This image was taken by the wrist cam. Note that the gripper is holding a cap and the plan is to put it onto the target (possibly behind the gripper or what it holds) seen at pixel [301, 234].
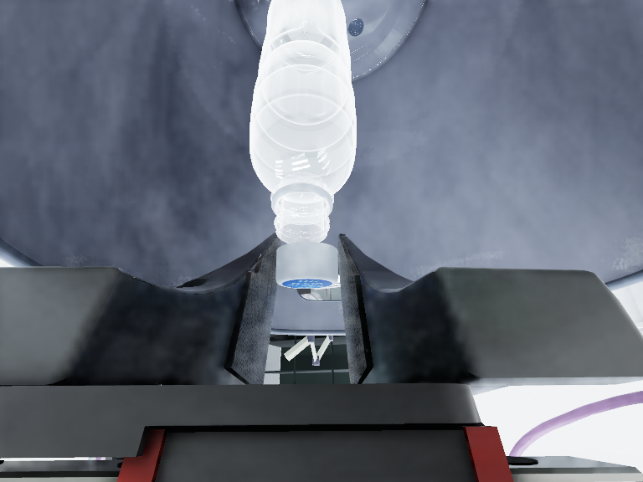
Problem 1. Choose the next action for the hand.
Swing the cap's back end 8° toward the camera, pivoting on its leading end. Shift the cap 2.8 mm left and 9.1 mm toward the camera. Then push it straight on.
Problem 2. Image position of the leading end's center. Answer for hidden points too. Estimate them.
(307, 251)
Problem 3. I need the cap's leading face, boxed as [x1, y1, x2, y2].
[276, 241, 337, 260]
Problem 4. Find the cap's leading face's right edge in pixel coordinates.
(337, 251)
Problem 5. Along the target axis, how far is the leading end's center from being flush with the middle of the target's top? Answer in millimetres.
4.9 mm
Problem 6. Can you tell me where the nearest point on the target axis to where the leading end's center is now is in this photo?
(301, 243)
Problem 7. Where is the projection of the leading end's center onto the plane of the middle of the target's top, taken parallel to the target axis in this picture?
(307, 243)
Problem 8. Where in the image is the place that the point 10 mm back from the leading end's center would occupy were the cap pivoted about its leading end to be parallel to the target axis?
(307, 270)
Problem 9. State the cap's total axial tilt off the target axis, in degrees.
8°
